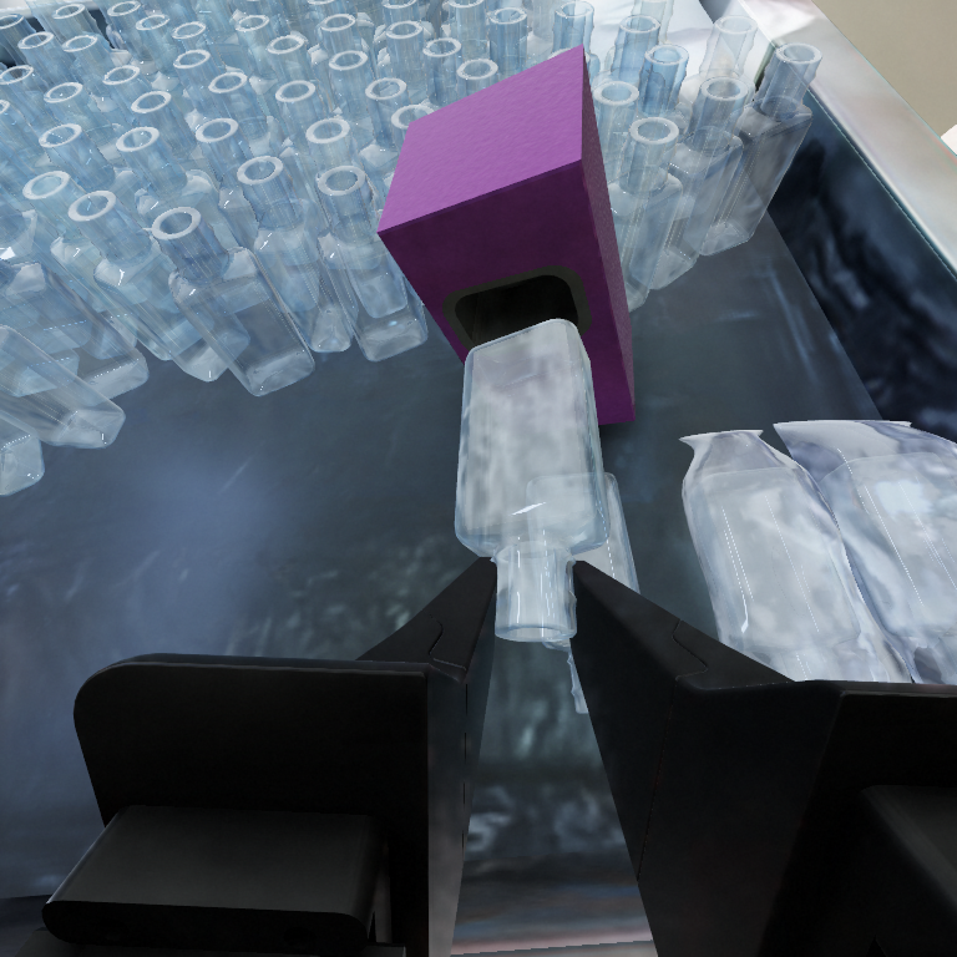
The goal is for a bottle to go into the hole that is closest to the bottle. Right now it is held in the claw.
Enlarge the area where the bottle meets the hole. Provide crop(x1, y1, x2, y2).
crop(350, 150, 900, 700)
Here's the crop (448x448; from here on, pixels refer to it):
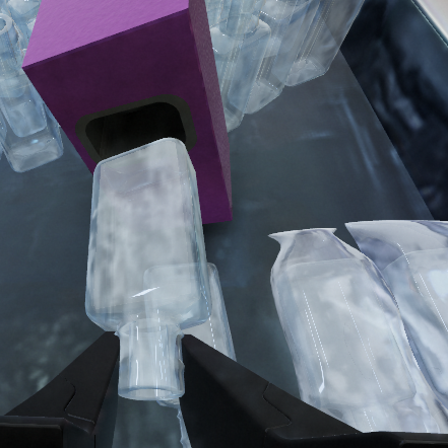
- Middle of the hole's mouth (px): (135, 135)
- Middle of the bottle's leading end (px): (143, 168)
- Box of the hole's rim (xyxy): [86, 102, 186, 162]
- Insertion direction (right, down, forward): [0.11, -0.90, 0.42]
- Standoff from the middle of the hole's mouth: 13 mm
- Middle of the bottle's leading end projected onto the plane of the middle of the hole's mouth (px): (145, 141)
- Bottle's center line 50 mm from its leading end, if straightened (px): (134, 293)
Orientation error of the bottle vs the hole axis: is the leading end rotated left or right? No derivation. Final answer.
Left
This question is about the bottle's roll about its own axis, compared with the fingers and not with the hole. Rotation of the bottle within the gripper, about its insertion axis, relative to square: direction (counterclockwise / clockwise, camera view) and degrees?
counterclockwise, 27.4°
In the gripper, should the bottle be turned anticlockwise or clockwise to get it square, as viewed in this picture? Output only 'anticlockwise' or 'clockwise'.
clockwise
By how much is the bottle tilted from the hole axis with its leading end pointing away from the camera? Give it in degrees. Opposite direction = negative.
5.3
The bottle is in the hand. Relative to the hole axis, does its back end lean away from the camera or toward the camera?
Toward
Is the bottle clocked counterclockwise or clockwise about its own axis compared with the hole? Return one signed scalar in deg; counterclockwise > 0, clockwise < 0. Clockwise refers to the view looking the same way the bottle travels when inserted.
4.1
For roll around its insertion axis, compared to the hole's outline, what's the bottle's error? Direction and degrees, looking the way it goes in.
Counterclockwise 4.1°
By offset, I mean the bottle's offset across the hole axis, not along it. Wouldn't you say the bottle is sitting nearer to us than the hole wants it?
No
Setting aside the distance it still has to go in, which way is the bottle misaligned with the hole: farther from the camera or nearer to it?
Farther
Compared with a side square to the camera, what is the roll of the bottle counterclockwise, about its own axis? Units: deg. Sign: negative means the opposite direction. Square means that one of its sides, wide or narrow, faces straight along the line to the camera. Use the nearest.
20.6
